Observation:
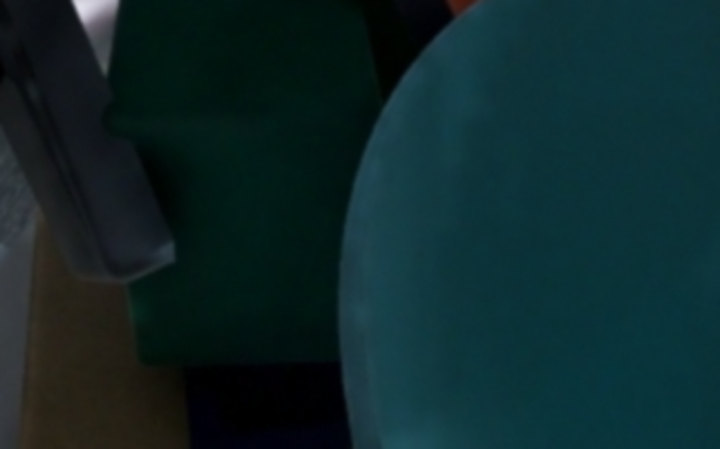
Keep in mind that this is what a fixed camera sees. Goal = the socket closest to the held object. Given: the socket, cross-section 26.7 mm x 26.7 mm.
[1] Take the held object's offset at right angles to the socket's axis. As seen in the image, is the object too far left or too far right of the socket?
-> Too far left
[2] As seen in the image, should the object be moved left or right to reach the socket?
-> Right
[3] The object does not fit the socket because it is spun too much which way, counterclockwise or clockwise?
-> clockwise
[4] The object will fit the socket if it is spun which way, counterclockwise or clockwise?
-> counterclockwise
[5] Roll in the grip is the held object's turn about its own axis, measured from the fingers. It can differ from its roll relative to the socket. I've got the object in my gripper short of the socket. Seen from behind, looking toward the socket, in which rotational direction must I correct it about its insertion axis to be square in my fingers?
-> Counter-clockwise
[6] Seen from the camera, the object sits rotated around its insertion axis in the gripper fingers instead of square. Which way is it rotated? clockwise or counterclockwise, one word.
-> clockwise
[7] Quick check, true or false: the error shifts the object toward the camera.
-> False
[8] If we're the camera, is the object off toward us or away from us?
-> away from us
